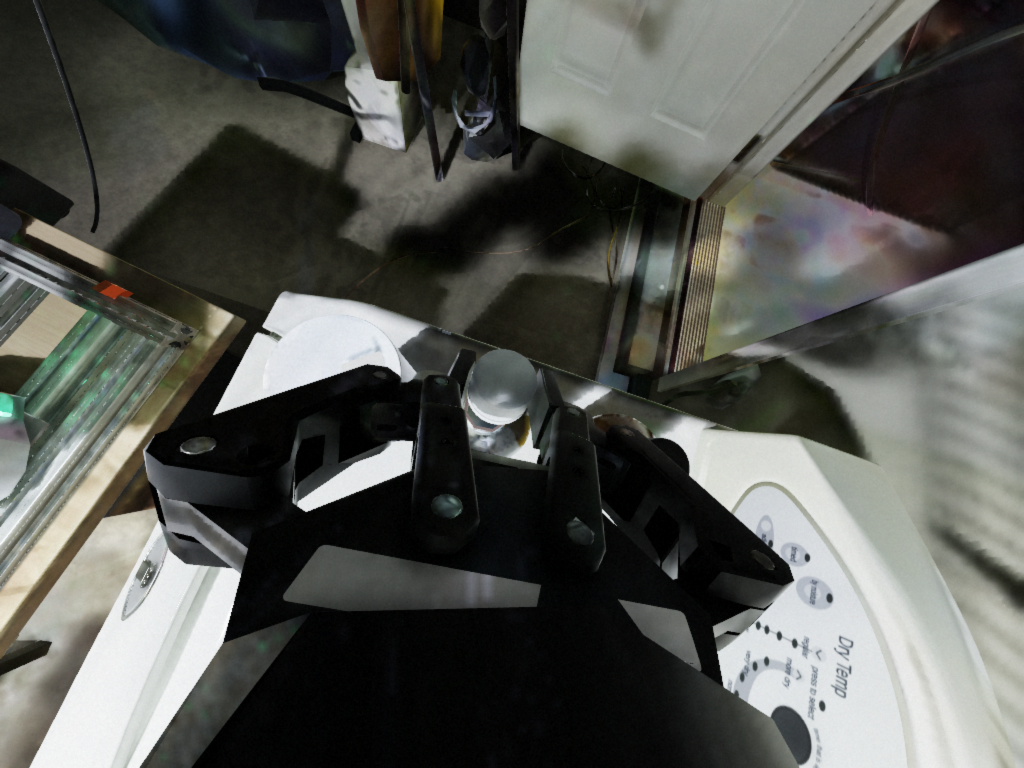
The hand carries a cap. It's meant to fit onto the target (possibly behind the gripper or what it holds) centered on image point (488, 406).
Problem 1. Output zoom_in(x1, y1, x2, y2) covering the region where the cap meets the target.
zoom_in(430, 340, 560, 470)
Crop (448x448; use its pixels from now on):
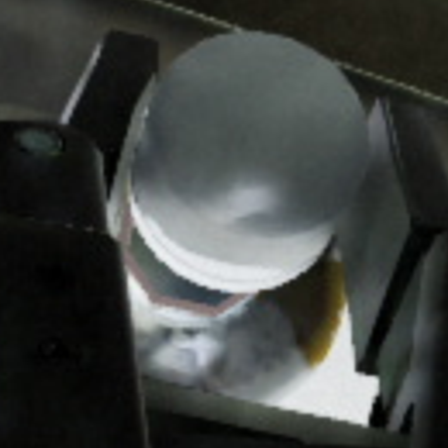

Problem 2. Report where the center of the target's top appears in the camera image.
(201, 230)

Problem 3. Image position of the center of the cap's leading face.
(235, 189)

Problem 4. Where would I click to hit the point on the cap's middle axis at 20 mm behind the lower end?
(264, 129)

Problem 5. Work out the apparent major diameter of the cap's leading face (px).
213 px

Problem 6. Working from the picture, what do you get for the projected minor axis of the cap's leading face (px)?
192 px

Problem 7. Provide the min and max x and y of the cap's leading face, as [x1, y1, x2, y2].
[128, 95, 337, 291]

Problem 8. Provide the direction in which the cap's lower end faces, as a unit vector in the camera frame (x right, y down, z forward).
[-0.23, 0.42, 0.88]

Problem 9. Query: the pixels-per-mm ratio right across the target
6.7

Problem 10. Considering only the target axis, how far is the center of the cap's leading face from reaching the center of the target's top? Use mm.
Hard to tell when looking along the axis: about 0 to 11 mm. A look from the side would settle it.

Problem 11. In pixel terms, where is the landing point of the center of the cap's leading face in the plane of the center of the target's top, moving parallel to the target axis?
(231, 196)

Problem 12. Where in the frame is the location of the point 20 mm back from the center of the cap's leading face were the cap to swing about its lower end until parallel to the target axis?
(246, 165)

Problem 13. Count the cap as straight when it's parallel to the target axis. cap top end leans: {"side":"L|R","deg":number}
{"side":"R","deg":7}

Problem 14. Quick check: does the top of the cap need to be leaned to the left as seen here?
Yes.

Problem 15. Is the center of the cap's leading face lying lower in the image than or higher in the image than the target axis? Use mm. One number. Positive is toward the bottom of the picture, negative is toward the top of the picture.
-5.2

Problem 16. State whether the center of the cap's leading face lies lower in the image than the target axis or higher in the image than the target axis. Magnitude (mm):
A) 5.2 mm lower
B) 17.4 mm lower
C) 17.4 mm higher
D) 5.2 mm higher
D

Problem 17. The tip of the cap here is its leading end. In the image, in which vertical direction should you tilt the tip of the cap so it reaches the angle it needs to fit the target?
Up

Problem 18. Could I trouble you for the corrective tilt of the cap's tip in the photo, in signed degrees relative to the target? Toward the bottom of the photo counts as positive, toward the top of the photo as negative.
-14°

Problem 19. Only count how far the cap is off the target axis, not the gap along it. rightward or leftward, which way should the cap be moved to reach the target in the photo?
leftward

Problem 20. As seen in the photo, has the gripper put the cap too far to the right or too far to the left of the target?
It has put it too far to the right.
